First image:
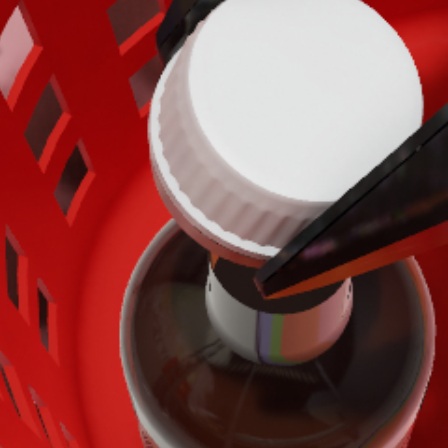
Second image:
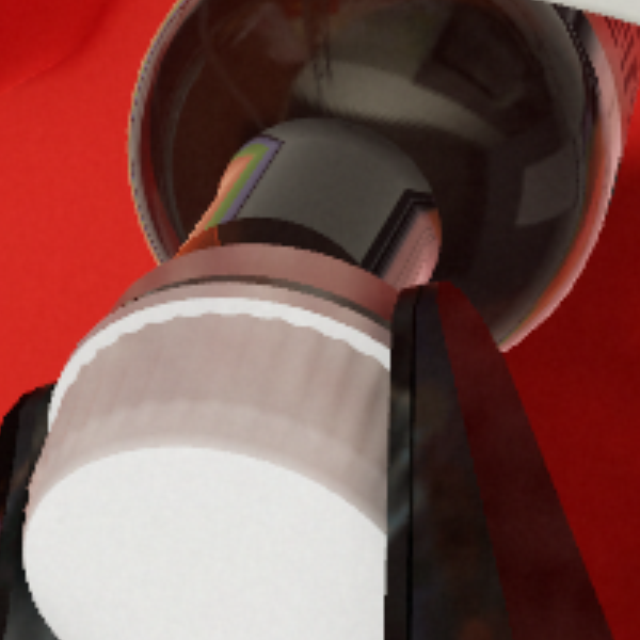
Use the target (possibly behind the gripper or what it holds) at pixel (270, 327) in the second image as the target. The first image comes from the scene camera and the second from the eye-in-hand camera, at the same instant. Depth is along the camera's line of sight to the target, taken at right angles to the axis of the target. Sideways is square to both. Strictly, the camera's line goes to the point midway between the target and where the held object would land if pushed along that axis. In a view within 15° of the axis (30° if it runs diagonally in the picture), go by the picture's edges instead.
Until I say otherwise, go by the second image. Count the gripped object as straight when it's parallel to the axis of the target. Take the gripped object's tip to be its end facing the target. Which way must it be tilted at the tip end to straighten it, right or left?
right
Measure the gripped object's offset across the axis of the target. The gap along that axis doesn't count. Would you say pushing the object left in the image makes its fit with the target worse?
No
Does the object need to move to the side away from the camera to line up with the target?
Yes
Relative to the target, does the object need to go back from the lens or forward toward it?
Back from the lens, 3 mm.
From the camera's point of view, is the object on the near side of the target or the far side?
The near side.
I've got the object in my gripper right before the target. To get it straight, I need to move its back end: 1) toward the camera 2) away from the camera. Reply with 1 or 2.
1
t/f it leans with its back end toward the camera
false
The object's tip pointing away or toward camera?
toward
